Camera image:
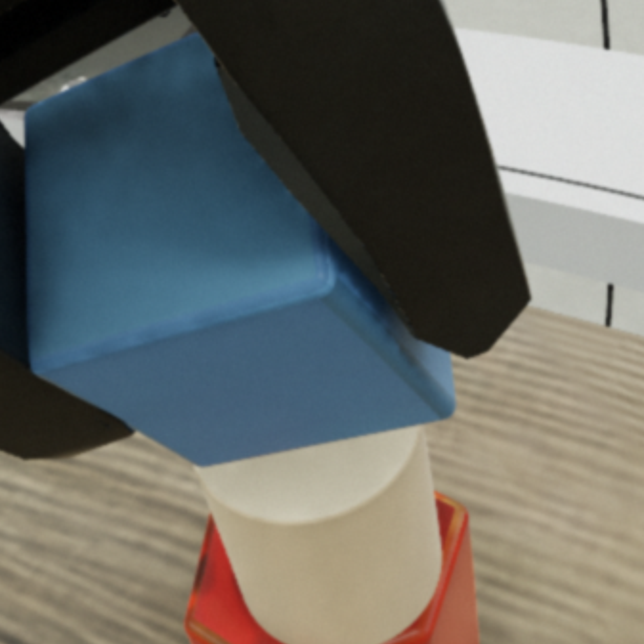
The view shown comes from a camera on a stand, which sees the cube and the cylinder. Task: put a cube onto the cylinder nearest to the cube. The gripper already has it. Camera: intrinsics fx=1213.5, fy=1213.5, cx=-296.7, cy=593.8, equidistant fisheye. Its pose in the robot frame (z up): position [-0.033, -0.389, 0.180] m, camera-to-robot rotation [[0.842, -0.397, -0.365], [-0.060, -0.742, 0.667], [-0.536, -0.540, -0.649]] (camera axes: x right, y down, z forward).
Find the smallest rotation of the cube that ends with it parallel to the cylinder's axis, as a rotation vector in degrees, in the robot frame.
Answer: [-11, 22, 0]
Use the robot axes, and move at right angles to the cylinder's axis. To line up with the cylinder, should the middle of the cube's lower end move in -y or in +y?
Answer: +y
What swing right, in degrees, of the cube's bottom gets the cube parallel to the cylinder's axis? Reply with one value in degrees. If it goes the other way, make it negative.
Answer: -19
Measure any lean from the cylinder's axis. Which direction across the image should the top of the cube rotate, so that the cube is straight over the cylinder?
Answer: Right
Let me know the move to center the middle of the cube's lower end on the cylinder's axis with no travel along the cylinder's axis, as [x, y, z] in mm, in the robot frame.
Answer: [-2.8, 7.2, 0.0]
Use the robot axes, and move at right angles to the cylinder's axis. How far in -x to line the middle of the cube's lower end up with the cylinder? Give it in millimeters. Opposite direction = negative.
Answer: 3
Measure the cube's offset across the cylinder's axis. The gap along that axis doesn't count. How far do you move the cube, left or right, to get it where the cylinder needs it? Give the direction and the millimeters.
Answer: 4 mm left
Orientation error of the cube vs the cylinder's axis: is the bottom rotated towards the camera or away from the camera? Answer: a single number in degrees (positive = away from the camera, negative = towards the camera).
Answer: 16
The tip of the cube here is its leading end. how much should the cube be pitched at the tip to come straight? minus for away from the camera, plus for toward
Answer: +16°
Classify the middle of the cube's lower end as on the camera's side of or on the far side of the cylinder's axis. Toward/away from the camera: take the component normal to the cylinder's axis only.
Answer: camera's side
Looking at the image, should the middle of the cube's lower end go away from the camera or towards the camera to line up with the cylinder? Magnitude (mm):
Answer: 6 mm away
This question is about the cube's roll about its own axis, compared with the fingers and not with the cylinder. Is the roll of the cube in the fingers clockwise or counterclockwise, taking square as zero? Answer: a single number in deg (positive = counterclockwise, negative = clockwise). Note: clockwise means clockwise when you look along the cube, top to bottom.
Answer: -6
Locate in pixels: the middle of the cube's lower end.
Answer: (312, 315)
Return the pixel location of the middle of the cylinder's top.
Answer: (302, 421)
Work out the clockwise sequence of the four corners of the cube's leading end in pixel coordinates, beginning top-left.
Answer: (184, 233), (421, 156), (461, 420), (196, 474)
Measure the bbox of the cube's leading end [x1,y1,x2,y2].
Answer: [184, 156, 461, 474]
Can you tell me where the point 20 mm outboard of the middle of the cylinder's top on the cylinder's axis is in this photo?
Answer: (265, 299)
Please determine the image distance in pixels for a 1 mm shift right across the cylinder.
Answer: 8.2
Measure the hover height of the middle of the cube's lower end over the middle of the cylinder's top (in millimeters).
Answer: 22
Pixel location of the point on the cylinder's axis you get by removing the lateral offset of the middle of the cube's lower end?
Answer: (261, 286)
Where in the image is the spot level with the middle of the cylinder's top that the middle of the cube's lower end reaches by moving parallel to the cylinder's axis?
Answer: (348, 452)
